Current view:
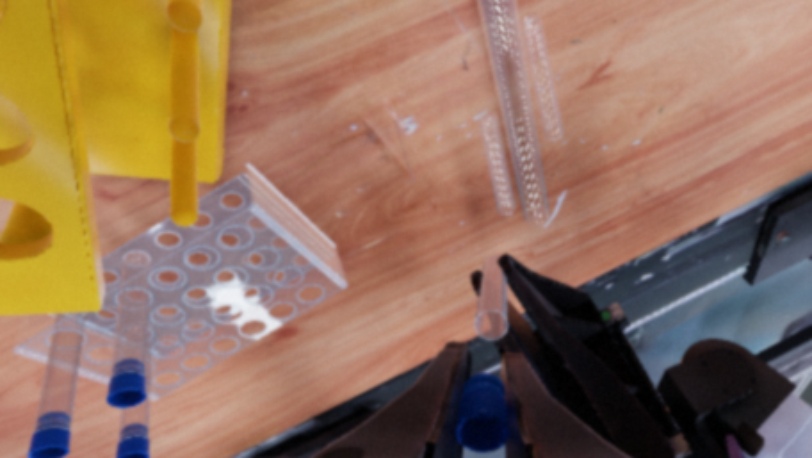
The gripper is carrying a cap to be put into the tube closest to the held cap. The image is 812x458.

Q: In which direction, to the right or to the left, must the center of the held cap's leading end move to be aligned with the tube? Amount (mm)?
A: Right, 1 mm
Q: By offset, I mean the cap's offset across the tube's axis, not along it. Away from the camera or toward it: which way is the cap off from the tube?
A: toward
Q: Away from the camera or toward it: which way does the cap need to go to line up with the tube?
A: away
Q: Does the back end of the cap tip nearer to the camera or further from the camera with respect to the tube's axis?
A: Further
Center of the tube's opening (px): x=491, y=324
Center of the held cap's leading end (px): x=484, y=385
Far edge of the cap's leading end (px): x=483, y=401
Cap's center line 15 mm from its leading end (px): x=482, y=428
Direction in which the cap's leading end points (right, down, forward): [0.02, -0.46, 0.89]
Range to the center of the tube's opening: 17.8 cm
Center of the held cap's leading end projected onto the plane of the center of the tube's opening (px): x=489, y=316
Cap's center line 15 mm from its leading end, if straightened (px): x=481, y=419
